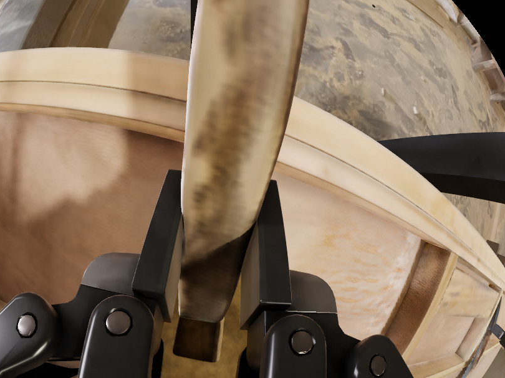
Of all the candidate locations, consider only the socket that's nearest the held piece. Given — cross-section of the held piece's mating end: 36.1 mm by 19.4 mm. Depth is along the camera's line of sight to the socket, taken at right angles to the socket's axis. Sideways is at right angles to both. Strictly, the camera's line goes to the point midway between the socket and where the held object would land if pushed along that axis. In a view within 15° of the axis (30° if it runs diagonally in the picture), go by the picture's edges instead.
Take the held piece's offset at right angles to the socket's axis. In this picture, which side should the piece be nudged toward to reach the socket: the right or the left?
It should be nudged toward the right.
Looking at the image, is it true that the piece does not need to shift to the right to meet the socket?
No
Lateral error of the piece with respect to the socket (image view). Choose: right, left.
Left
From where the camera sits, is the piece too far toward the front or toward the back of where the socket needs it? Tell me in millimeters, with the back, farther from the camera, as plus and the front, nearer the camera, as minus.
+10.4 mm
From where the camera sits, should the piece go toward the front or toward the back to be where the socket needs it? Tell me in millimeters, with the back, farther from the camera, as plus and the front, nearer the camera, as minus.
-10.4 mm
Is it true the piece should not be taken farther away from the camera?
Yes
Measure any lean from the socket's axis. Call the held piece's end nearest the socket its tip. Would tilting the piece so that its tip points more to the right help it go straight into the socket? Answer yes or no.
no
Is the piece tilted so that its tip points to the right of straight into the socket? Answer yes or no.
yes
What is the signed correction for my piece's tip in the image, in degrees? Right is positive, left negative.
-9°
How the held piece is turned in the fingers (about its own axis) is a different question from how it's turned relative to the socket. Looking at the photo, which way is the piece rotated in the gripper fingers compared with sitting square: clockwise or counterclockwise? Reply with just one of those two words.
clockwise
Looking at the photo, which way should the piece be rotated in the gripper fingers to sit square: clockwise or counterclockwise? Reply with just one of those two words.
counterclockwise
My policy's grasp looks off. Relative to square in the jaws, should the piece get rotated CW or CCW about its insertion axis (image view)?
CCW
